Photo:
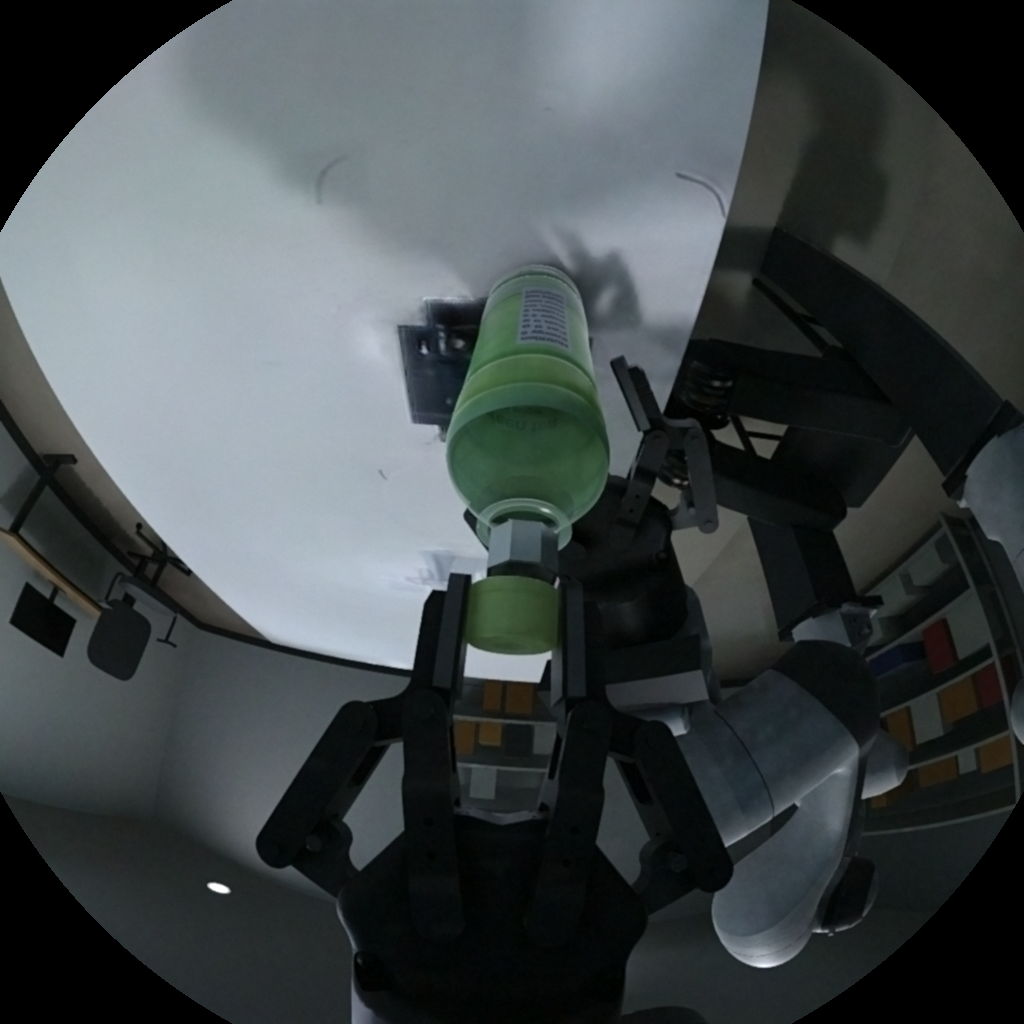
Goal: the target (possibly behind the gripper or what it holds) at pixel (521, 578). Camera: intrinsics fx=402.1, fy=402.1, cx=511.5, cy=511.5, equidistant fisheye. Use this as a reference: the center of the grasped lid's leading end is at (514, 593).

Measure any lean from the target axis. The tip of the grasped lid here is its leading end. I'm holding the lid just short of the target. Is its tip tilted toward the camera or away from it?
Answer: Toward the camera.
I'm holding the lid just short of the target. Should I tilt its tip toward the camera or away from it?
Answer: Away from the camera.
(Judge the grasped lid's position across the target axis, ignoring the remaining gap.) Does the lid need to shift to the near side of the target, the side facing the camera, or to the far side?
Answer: near
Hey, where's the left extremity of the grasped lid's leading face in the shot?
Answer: (470, 590)
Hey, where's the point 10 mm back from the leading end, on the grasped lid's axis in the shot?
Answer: (512, 622)
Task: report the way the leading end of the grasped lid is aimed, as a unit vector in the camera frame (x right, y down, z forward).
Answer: [0.07, -0.85, 0.53]
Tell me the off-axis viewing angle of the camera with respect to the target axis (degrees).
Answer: 61
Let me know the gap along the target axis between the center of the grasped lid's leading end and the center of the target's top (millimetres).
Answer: 2
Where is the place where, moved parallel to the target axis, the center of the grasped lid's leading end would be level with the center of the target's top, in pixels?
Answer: (514, 586)
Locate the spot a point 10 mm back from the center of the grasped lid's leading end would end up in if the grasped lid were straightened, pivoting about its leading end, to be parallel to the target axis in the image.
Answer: (512, 621)
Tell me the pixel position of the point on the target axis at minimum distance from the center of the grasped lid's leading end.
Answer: (520, 585)
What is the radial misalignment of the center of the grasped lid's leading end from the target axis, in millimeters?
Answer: 6
